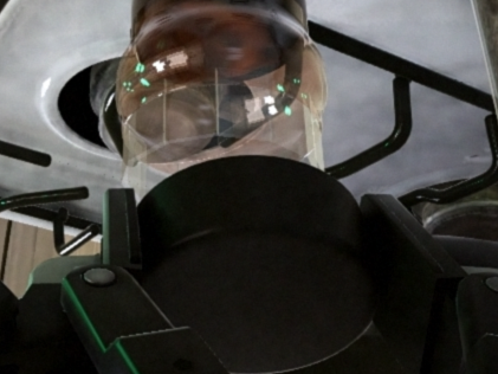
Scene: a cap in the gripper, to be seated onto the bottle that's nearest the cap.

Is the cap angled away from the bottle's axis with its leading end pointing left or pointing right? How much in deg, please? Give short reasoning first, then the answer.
Leading end at (242, 237)
10 mm back along its center line: (247, 274)
If it were straight, that would be at (244, 281)
The difference has a component of 3.0 px right
At about 4.91 px/mm, that's 3.0 / 4.91 = 0.6 mm
Its tail end leans asin(0.6 / 10) = 3° that way, so its leading end points left
So: 3° left

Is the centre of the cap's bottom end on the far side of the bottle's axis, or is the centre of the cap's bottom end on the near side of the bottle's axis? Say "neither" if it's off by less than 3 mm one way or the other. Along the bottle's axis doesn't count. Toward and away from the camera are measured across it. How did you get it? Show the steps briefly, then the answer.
Leading end at (242, 237), bottle at (220, 181)
Gap along the axis ≈ 11.3 mm
Pushed straight on, it lands at (240, 190)
Its miss has a component of 8.9 px to the far side
Scale that way ≈ 1.98 px/mm
Offset = 8.9 / 1.98 = 4.5 mm
So: Far side

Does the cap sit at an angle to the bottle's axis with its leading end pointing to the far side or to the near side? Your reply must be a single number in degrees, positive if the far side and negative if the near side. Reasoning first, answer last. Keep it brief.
If it were straight, the cap would be seen about 68° from end-on
It's seen about 49° from end-on
Its tail end leans 68 - 49 = 19° to the near side, so its leading end points to the far side
So: 19

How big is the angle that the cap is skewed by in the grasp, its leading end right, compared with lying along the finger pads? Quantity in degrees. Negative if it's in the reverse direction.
2
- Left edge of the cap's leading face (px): (127, 242)
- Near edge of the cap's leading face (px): (238, 154)
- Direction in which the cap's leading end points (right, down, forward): [0.08, -0.66, 0.75]
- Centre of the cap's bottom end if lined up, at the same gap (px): (221, 229)
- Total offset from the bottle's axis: 6.3 mm
